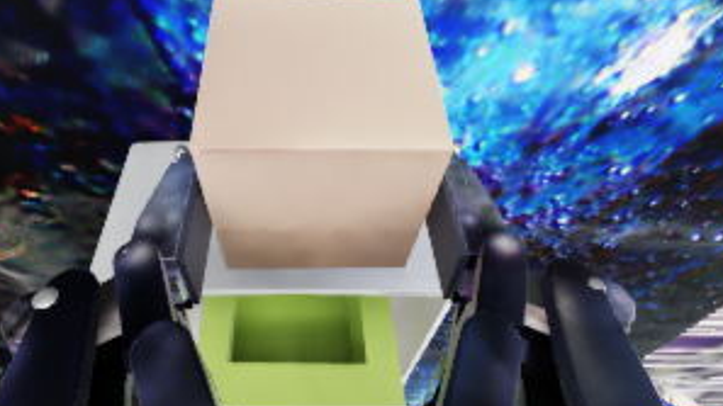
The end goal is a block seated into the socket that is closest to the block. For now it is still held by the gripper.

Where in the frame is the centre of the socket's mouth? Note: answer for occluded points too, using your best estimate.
(297, 301)

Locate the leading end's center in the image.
(314, 195)

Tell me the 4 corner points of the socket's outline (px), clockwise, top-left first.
(237, 247), (354, 251), (367, 364), (226, 362)

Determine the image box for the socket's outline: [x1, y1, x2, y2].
[226, 247, 367, 364]

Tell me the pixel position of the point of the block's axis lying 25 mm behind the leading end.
(316, 148)

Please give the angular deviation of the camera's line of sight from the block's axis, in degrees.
36 degrees

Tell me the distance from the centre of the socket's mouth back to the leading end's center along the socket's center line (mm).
72.6 mm

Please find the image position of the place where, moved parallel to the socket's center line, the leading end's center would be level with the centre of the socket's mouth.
(297, 300)

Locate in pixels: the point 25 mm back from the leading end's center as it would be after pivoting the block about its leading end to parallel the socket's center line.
(323, 140)

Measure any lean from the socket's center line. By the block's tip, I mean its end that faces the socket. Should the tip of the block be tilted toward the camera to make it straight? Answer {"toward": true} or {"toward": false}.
{"toward": true}

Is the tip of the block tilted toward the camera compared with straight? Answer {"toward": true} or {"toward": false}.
{"toward": false}

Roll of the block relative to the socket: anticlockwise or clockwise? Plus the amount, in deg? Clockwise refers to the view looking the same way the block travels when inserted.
0 degrees

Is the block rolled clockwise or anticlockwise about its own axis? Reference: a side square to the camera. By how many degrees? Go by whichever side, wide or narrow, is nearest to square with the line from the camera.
anticlockwise, 3 degrees

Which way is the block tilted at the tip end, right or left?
Right

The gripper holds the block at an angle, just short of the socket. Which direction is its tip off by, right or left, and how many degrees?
Right, 4 degrees
